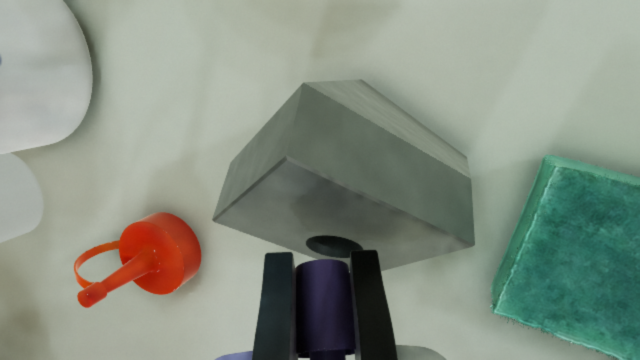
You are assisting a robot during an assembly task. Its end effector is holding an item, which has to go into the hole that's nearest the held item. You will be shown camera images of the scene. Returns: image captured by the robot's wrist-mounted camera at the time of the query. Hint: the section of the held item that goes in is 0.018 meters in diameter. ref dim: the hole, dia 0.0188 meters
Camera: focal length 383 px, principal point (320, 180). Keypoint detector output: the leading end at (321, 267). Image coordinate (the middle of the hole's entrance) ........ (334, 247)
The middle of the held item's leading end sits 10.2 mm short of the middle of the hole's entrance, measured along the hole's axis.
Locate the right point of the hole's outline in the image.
(363, 251)
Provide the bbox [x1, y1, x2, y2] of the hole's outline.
[305, 235, 363, 257]
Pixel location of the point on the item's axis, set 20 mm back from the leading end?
(326, 341)
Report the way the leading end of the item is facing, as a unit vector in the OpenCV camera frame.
[-0.06, -0.86, 0.50]
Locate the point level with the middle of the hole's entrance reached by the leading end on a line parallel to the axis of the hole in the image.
(326, 234)
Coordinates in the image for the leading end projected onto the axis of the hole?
(330, 278)
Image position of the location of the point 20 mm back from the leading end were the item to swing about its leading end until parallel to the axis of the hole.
(310, 341)
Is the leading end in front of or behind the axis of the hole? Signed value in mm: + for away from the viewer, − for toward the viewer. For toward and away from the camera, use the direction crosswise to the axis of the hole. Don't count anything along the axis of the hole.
-9
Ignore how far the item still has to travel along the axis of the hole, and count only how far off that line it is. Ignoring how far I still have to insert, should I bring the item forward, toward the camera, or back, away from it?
I should bring it back.
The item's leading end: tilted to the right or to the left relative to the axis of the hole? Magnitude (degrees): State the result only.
Left, 12.2°
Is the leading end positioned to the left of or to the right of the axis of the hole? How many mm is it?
Left, 3 mm
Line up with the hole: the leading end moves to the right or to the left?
Right
